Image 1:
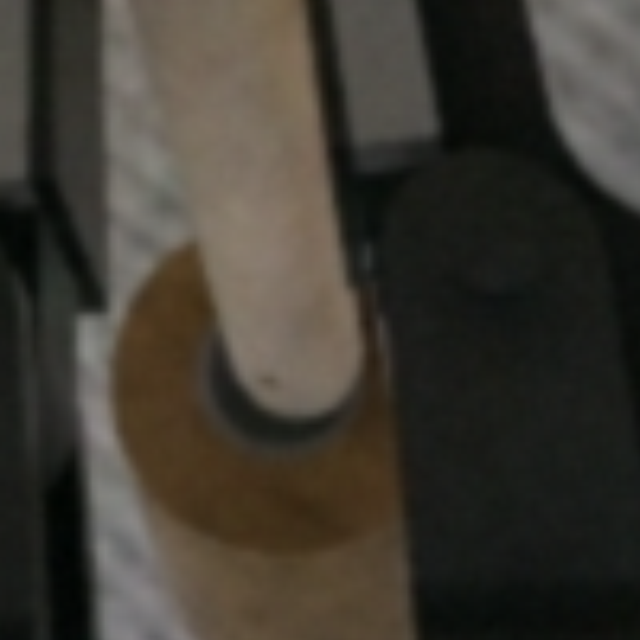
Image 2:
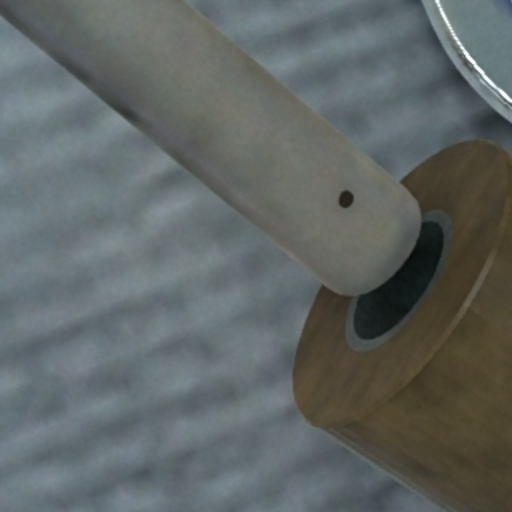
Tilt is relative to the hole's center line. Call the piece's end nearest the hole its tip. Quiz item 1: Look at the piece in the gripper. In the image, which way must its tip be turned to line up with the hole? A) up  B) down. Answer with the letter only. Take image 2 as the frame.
A
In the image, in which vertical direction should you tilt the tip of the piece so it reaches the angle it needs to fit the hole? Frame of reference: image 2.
Up
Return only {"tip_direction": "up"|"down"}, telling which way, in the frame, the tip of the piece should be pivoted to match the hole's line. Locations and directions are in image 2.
{"tip_direction": "up"}
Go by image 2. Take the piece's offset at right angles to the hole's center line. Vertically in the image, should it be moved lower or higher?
Lower
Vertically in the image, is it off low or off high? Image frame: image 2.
High
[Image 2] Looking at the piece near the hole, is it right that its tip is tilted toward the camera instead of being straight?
No
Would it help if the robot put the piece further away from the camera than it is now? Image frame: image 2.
No
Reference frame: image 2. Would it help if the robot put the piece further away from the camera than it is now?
No
